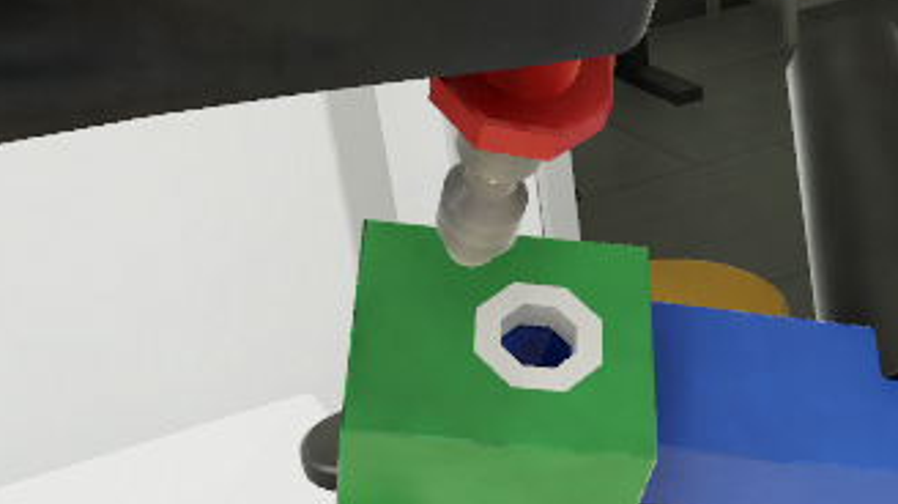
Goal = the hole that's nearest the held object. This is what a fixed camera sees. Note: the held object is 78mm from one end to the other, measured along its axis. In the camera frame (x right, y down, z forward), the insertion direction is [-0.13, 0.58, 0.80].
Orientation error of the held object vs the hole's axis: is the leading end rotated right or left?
left
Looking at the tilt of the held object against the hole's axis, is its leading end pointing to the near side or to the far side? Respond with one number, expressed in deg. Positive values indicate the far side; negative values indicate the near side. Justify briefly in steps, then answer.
Leading end at (468, 250)
10 mm back along its center line: (492, 169)
If it were straight, that would be at (483, 157)
The difference has a component of 8.8 px to the near side
At about 10.91 px/mm, that's 8.8 / 10.91 = 0.8 mm
Its rear end leans asin(0.8 / 10) = 5° that way, so its leading end points to the far side
Final answer: 5
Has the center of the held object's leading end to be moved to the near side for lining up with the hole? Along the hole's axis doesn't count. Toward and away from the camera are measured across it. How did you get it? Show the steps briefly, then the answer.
Leading end at (468, 250), hole at (538, 336)
Gap along the axis ≈ 17.2 mm
Pushed straight in, it lands at (447, 379)
Its miss has a component of 60.9 px to the near side
Scale that way ≈ 9.67 px/mm
Offset = 60.9 / 9.67 = 6.3 mm
Final answer: no
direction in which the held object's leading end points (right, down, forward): [-0.19, 0.50, 0.85]
